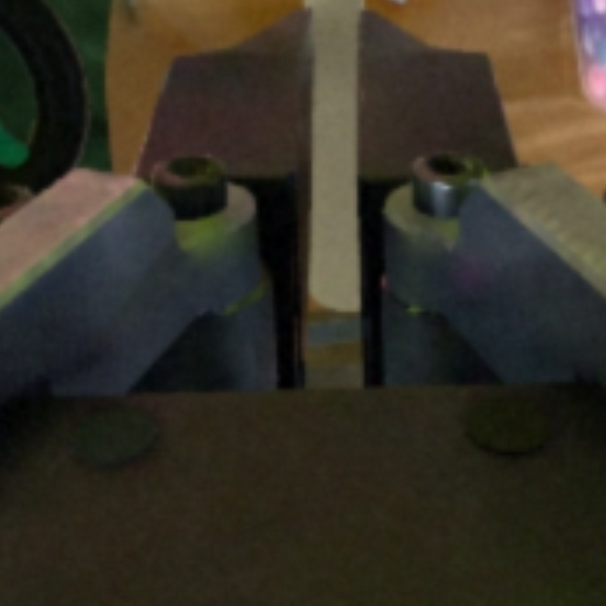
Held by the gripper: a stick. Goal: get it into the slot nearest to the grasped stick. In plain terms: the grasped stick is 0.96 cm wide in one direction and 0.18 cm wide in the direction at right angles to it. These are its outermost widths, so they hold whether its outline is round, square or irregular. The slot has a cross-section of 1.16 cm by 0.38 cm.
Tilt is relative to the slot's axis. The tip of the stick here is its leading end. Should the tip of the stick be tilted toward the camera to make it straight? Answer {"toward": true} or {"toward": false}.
{"toward": false}
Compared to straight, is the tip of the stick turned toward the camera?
Yes
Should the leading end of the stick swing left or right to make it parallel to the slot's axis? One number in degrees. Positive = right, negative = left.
-1
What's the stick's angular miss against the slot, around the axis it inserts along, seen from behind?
19 degrees clockwise
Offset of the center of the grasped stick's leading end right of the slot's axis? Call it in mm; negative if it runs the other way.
0
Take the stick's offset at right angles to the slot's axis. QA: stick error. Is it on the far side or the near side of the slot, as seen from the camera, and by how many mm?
Near side, 2 mm
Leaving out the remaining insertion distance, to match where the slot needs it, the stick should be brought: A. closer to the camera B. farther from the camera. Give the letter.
B
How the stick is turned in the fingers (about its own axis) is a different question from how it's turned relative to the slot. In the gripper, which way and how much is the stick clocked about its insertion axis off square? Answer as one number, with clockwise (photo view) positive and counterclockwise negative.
10°
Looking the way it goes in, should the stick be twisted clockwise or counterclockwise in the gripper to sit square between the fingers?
It should be twisted counterclockwise in the gripper.
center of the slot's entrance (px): [343, 330]
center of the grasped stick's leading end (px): [343, 307]
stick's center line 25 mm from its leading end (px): [339, 170]
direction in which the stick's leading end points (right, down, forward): [0.02, 0.85, 0.52]
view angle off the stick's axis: 44 degrees
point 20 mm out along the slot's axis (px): [343, 233]
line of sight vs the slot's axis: 40 degrees
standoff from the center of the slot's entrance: 8 mm
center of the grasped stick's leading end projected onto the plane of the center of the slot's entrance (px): [343, 343]
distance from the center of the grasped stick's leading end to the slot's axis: 2 mm
